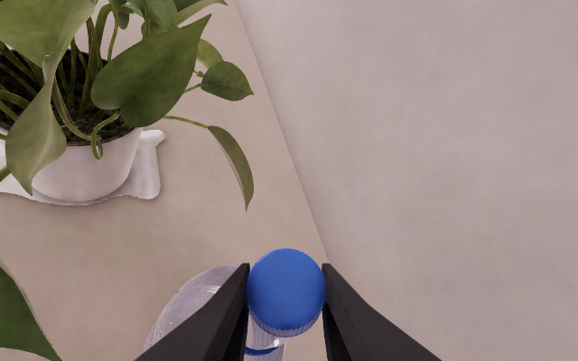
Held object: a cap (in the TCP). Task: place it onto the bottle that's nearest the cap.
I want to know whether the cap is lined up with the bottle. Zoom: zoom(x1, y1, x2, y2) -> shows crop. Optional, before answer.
zoom(200, 181, 380, 361)
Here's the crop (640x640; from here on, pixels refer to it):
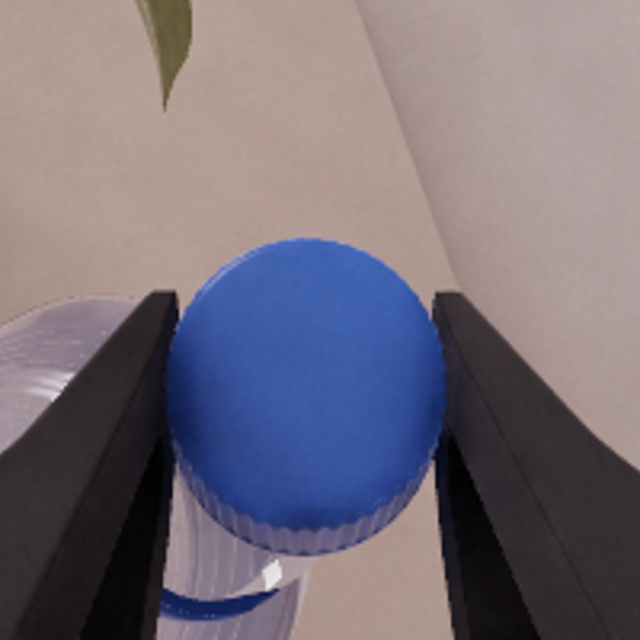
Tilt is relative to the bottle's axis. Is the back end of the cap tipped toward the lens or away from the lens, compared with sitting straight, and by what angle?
Toward the lens, 23°
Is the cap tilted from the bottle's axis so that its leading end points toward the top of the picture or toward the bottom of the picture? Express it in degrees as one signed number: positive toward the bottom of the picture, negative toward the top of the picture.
12
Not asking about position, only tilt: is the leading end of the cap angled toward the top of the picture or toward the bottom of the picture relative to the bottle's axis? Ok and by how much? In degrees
12° down
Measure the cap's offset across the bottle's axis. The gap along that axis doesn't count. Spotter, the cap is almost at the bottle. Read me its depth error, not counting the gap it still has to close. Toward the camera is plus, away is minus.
-4.1 mm
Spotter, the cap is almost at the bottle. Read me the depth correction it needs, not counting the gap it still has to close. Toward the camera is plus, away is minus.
+4.1 mm
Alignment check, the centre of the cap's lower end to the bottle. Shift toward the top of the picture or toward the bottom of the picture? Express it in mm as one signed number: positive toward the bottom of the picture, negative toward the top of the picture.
3.1
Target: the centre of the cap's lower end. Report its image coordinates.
(304, 403)
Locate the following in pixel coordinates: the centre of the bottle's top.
(250, 459)
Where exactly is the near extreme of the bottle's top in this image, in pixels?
(147, 506)
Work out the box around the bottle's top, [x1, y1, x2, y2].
[143, 343, 348, 591]
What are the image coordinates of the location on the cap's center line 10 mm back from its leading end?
(306, 376)
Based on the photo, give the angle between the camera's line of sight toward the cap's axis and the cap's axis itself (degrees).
15
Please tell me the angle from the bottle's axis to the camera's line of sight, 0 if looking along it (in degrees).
26
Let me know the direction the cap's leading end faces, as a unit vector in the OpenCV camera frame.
[-0.03, 0.60, 0.80]
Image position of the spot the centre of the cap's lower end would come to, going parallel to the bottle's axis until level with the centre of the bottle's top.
(270, 419)
